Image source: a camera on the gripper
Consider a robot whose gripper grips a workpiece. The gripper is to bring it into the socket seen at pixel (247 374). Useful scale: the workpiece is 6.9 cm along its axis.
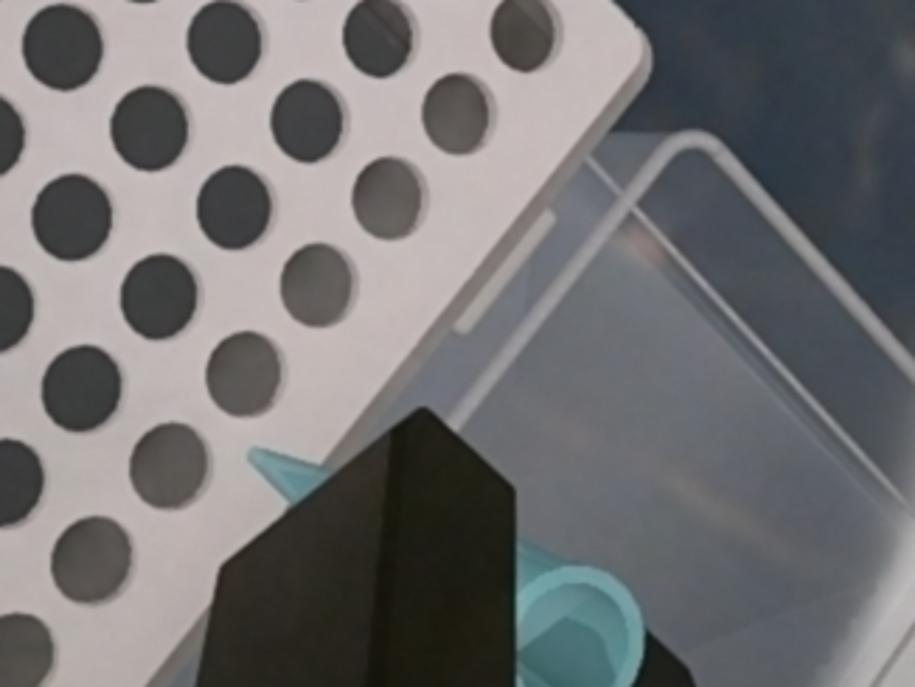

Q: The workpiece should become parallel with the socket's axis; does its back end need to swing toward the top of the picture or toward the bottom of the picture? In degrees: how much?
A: up, 4°
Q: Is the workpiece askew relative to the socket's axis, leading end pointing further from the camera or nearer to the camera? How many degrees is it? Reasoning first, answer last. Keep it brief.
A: If it were straight, the workpiece would be seen about 21° from end-on
It's seen about 18° from end-on
Its back end leans 21 - 18 = 3° nearer to the camera, so its leading end points further from the camera
=> further, 3°
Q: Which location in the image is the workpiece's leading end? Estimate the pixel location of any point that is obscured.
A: (255, 455)
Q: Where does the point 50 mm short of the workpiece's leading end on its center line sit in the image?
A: (458, 574)
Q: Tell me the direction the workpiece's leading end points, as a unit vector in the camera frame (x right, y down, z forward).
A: [-0.32, -0.02, 0.95]
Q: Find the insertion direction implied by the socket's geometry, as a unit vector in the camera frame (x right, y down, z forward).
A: [-0.39, 0.03, 0.92]
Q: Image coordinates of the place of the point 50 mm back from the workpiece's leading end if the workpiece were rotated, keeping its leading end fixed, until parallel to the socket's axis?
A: (505, 534)
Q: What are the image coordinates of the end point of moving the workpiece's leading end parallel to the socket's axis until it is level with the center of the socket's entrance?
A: (237, 450)
